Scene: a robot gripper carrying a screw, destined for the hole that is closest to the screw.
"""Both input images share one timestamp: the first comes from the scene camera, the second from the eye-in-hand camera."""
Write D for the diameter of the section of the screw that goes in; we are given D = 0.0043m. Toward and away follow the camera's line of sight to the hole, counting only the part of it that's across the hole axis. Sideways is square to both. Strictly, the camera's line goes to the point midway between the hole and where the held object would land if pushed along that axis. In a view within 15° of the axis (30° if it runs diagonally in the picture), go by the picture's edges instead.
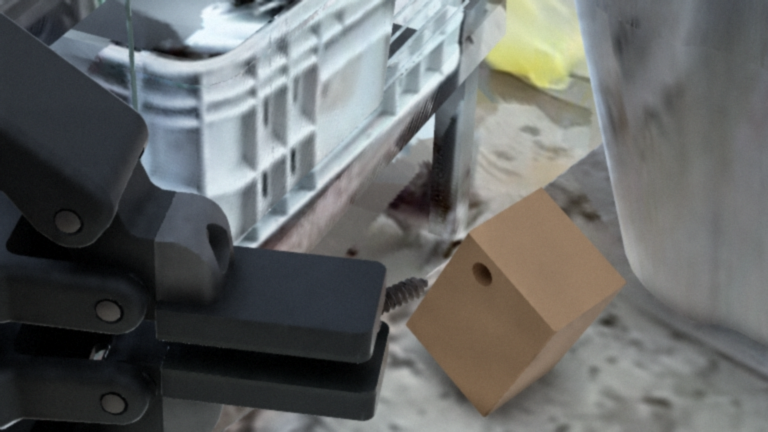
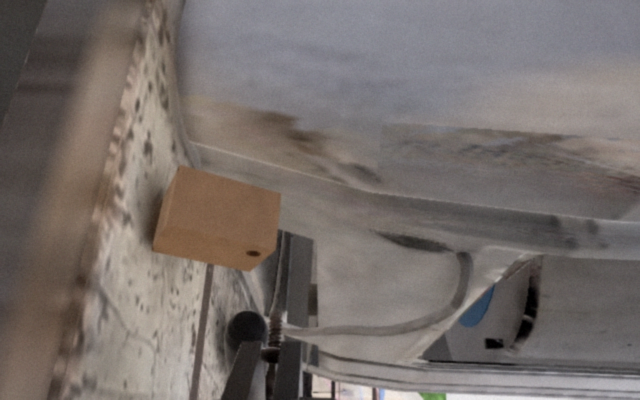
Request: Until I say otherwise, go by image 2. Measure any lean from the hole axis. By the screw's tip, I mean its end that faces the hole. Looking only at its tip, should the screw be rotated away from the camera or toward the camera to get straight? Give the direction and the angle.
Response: Toward the camera, 8°
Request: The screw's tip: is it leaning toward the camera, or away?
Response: away
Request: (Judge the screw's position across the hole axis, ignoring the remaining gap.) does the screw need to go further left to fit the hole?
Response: yes
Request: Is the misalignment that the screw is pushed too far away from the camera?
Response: Yes
